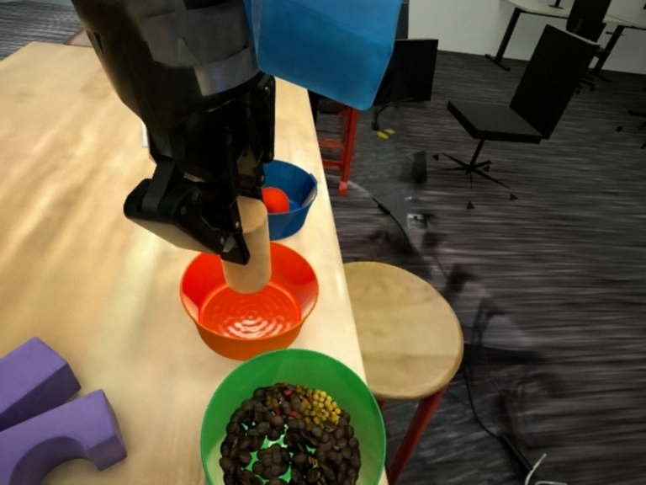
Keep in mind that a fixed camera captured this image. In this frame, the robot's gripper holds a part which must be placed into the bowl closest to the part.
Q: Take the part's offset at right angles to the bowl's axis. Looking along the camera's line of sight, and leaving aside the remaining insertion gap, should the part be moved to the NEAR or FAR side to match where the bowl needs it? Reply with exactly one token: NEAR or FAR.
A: FAR
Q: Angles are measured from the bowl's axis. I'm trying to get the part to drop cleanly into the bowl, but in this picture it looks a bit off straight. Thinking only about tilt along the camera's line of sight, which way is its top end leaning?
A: Toward the camera
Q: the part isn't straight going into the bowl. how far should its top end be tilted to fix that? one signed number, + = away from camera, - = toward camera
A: +11°
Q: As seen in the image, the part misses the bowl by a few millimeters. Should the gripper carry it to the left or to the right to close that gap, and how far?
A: To the right, 3.2 mm
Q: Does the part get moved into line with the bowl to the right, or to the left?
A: right
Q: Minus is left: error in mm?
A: -3.2 mm
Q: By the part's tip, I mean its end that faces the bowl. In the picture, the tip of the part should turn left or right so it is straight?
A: left
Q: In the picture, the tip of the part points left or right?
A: right
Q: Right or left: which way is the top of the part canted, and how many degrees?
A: Left, 6 degrees
